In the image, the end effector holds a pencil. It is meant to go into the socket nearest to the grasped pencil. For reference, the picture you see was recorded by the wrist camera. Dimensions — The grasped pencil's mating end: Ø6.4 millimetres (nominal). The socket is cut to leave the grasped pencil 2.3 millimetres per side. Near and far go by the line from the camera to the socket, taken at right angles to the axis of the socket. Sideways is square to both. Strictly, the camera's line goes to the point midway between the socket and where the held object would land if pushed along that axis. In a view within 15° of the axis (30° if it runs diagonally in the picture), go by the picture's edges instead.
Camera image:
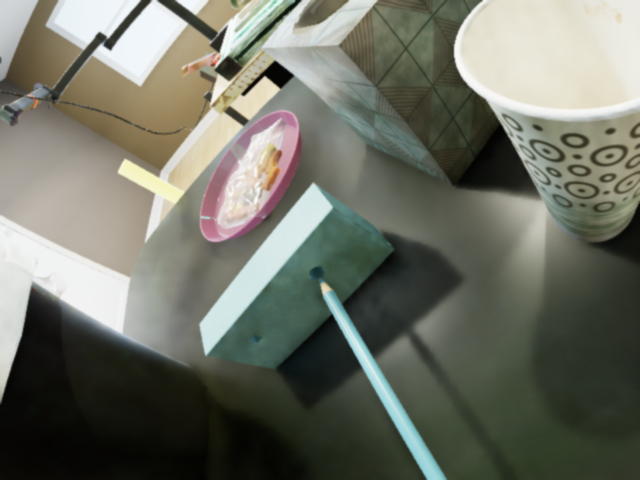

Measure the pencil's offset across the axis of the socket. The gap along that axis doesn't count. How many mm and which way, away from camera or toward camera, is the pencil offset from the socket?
2.8 mm toward the camera.

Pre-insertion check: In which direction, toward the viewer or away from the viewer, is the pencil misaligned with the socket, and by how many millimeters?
Toward the viewer, 2.8 mm

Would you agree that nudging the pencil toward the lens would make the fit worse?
Yes
